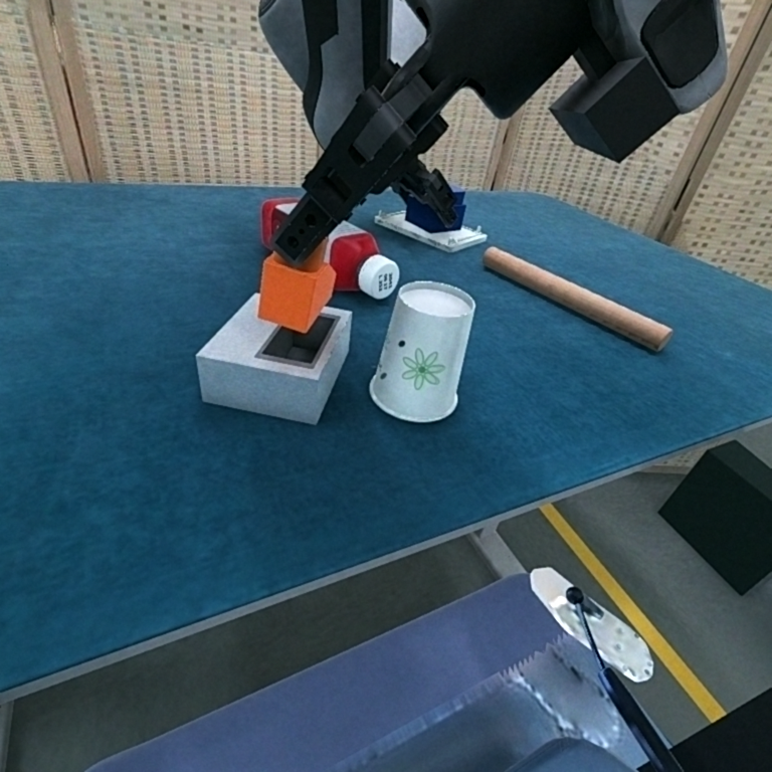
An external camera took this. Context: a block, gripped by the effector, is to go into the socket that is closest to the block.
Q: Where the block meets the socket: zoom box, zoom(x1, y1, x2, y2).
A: zoom(210, 210, 420, 420)
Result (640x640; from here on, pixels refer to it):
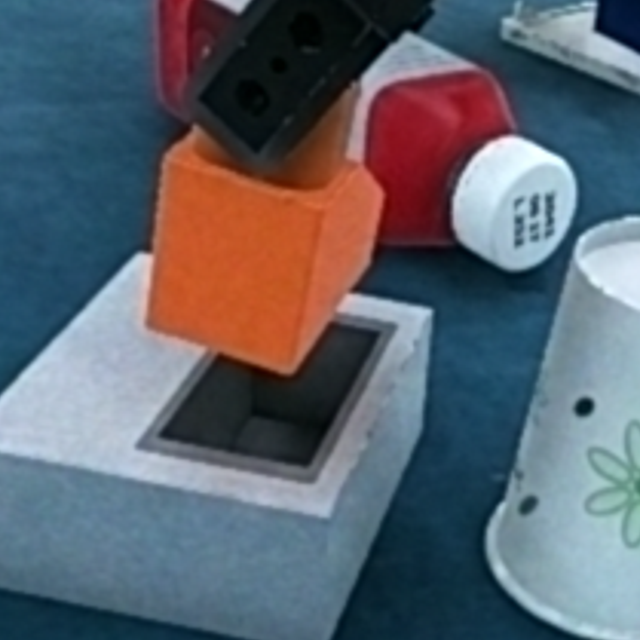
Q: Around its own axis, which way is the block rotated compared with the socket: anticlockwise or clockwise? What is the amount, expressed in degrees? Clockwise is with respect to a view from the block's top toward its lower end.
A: 0°
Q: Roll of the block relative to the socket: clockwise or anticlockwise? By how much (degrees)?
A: 0°
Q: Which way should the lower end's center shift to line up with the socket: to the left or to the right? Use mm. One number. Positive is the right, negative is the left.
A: 3
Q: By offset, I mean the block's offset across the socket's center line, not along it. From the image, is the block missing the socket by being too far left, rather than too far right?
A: Yes
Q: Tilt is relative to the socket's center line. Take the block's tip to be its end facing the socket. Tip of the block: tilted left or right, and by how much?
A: Left by 8°
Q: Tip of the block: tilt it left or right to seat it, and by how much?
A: Right by 8°
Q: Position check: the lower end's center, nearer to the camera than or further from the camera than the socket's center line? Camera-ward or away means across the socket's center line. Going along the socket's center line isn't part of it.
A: Nearer
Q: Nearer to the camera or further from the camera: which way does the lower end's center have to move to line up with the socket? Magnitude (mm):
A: Further, 8 mm
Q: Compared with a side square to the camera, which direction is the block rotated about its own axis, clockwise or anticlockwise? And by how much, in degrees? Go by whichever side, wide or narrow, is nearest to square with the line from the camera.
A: Clockwise, 14°
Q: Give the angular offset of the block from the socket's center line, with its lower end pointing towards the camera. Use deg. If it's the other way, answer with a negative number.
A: 0
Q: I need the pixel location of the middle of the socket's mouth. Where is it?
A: (278, 380)
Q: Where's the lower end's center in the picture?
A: (265, 292)
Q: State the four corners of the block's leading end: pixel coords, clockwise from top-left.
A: (244, 221), (370, 262), (290, 376), (141, 328)
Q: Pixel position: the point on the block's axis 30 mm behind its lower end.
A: (288, 167)
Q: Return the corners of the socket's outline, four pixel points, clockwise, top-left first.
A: (252, 305), (383, 331), (308, 468), (155, 437)
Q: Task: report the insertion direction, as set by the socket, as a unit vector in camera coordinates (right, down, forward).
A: [-0.13, 0.79, 0.60]
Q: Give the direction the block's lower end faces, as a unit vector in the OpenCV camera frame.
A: [-0.27, 0.78, 0.56]
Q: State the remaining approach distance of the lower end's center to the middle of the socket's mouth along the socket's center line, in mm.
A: 28 mm
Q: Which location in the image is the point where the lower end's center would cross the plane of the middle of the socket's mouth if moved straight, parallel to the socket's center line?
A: (264, 397)
